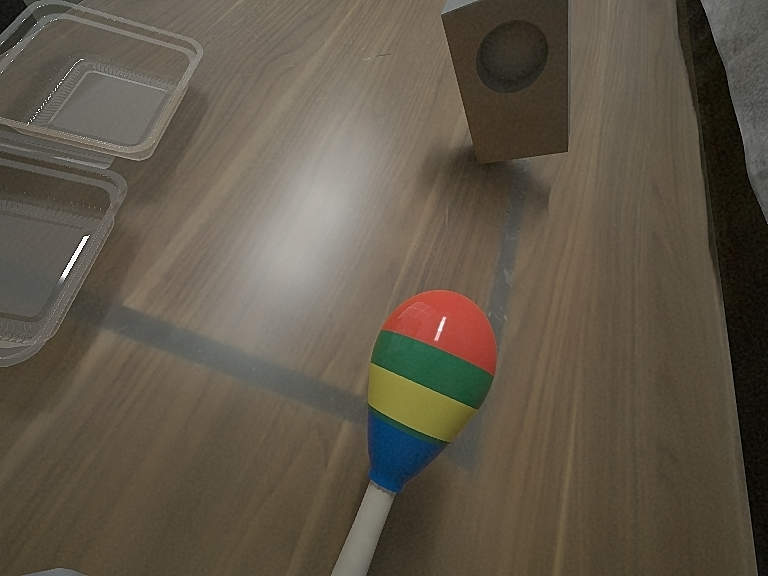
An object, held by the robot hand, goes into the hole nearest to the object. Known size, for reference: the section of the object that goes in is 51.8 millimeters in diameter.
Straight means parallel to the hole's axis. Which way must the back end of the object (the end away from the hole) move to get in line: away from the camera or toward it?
Toward it
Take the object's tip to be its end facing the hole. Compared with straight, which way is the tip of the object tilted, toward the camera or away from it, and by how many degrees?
Toward the camera, 12°
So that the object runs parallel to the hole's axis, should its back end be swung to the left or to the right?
Right
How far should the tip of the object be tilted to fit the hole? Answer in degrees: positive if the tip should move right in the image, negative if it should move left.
-7°
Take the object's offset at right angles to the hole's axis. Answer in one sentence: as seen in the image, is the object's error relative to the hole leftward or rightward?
Its error is rightward.
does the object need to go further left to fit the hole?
yes
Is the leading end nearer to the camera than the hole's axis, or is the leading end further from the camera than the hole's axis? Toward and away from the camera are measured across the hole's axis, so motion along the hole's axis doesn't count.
Nearer
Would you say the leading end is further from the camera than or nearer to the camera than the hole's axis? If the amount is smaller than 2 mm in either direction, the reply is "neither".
Nearer
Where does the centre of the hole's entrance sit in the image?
(510, 59)
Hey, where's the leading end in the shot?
(457, 295)
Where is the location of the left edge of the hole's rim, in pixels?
(476, 56)
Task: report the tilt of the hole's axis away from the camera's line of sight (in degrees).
28°
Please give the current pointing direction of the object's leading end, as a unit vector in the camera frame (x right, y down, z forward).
[0.40, -0.89, 0.21]
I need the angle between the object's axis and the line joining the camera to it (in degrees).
74°
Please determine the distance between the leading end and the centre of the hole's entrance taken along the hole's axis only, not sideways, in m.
0.219 m
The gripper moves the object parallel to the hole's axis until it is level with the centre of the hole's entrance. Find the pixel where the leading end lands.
(515, 54)
